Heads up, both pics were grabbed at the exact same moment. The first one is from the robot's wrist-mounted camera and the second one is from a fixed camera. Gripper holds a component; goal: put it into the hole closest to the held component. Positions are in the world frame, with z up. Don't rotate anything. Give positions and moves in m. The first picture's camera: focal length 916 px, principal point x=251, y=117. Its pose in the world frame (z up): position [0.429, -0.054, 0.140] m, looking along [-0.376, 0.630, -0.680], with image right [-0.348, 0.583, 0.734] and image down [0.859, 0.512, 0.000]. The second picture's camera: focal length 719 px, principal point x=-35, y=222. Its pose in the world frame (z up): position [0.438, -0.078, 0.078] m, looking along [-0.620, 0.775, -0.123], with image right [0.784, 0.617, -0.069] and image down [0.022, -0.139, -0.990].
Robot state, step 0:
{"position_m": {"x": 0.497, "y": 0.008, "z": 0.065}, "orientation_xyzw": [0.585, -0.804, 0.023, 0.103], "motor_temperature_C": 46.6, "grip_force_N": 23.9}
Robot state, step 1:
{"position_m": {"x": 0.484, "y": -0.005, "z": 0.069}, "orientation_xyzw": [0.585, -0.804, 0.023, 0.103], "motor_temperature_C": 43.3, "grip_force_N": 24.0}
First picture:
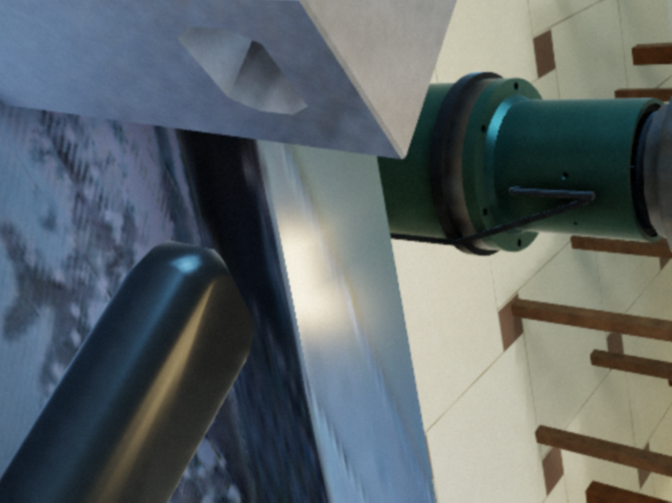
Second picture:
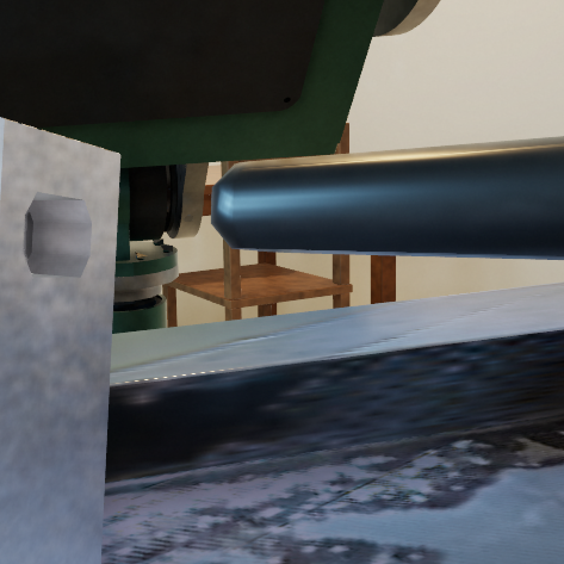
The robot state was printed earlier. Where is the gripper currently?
{"x": 0.484, "y": -0.005, "z": 0.069}
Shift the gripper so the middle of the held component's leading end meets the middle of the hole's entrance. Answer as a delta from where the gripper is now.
{"x": -0.024, "y": -0.004, "z": -0.004}
